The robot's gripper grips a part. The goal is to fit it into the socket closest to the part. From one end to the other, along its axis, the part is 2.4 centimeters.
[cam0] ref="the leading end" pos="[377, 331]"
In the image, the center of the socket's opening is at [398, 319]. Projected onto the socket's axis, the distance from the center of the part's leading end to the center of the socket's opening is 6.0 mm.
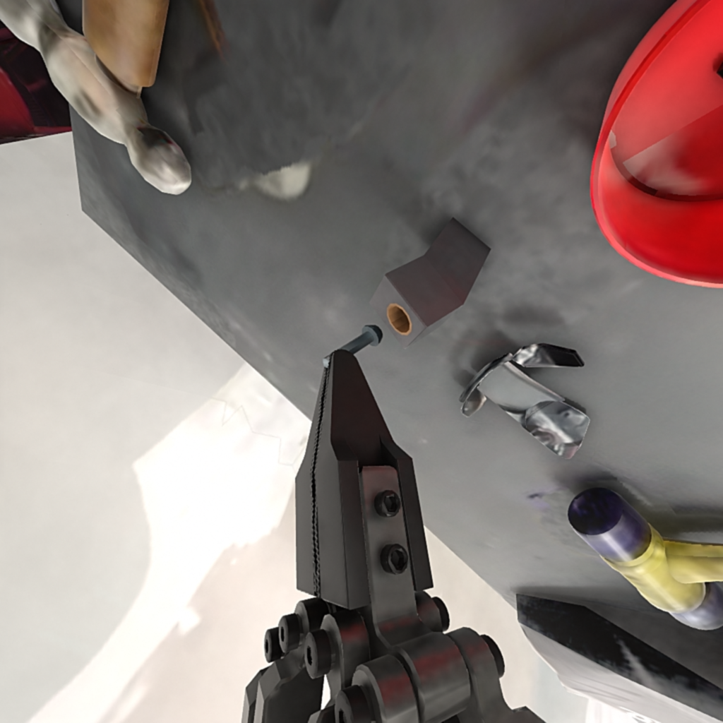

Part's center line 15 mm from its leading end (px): [345, 352]
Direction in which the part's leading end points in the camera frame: [0.69, -0.48, 0.54]
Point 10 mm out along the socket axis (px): [375, 332]
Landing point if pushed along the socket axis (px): [390, 323]

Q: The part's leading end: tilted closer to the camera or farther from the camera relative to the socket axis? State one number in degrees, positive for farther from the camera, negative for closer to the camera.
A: 7

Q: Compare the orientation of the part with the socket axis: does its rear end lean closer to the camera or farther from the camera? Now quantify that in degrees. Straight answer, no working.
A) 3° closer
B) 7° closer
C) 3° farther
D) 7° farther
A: B

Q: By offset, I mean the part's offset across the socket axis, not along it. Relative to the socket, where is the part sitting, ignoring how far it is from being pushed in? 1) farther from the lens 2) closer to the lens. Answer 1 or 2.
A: 1

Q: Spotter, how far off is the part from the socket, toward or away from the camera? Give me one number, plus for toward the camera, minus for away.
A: -5 mm
